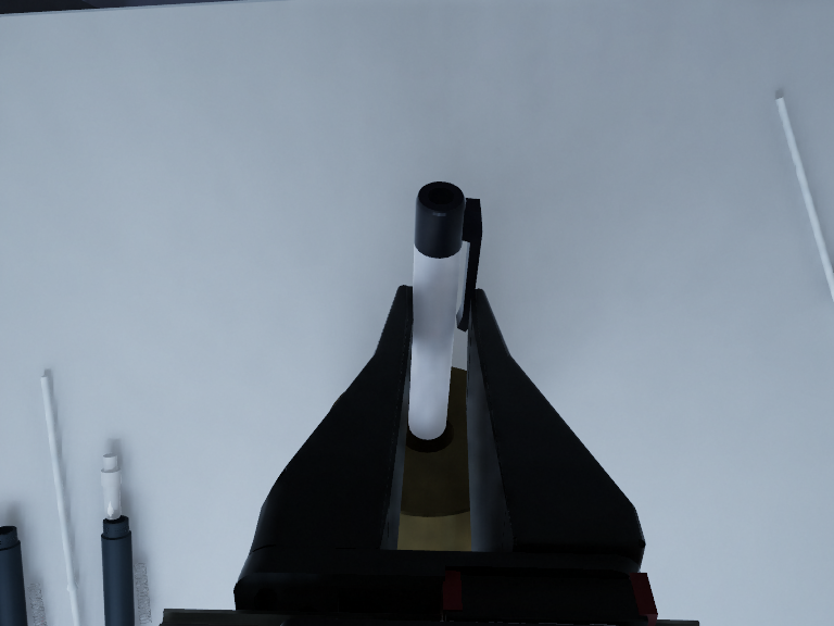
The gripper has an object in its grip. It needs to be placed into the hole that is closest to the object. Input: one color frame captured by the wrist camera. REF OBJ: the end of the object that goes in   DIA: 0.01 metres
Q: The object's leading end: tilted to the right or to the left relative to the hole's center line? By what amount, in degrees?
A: 1 deg left

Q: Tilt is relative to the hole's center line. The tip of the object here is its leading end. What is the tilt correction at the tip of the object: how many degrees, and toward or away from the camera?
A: 9° toward the camera

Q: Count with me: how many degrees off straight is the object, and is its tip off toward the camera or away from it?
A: 9 degrees, away from the camera.
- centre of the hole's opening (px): (426,432)
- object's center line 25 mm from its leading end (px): (431,365)
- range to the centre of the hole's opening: 24.2 cm
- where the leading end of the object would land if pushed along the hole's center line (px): (426,432)
